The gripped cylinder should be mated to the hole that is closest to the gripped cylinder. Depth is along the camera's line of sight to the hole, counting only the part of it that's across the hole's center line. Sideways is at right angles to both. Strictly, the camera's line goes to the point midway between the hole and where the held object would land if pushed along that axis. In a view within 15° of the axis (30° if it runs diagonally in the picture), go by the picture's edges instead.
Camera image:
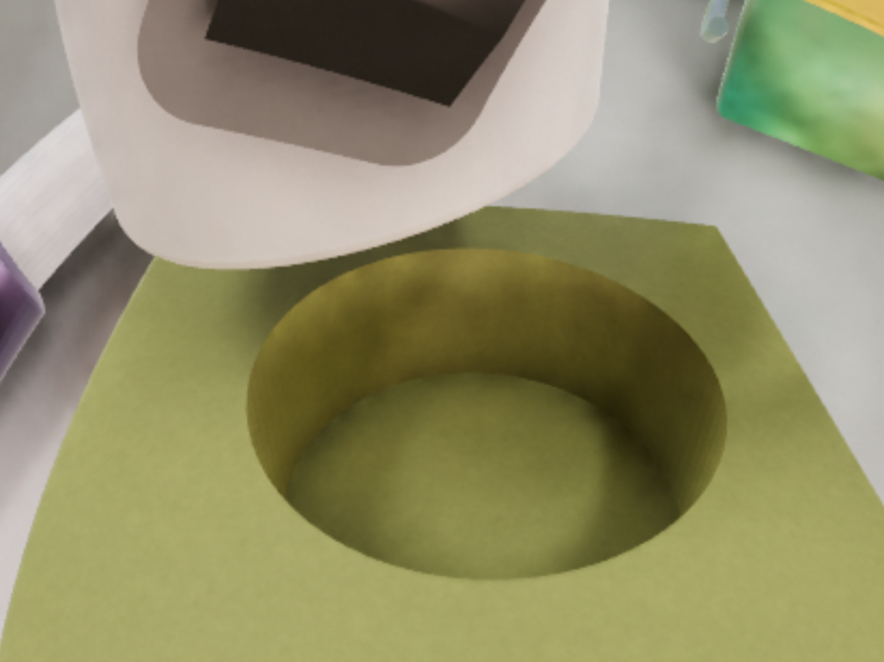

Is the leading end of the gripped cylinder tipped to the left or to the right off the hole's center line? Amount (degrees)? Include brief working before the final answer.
Leading end at [351, 114]
10 mm back along its center line: [342, 27]
If it were straight, that would be at [361, 23]
The difference has a component of 16.8 px to the left
At about 9.39 px/mm, that's 16.8 / 9.39 = 1.8 mm
Its rear end leans asin(1.8 / 10) = 10° that way, so its leading end points to the right
So: 10° right
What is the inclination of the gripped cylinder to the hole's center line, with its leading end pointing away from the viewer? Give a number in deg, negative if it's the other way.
7
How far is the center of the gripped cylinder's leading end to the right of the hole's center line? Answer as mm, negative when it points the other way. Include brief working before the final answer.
Leading end at [351, 114], hole at [490, 371]
Gap along the axis ≈ 23.0 mm
Pushed straight in, it lands at [347, 296]
Its miss has a component of 144.0 px to the left
Scale that way ≈ 8.32 px/mm
Offset = 144.0 / 8.32 = 17.3 mm
So: -17.3
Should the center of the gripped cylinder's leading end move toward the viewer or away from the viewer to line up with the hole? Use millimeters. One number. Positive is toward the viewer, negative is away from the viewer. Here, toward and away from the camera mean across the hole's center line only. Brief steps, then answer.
Leading end at [351, 114], hole at [490, 371]
Gap along the axis ≈ 23.0 mm
Pushed straight in, it lands at [347, 296]
Its miss has a component of 77.1 px away from the viewer
Scale that way ≈ 5.11 px/mm
Offset = 77.1 / 5.11 = 15.1 mm
So: 15.1
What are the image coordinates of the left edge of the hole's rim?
[249, 378]
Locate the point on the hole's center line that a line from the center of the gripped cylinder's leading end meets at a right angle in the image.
[514, 176]
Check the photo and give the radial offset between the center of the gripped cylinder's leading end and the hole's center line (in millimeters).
23.0
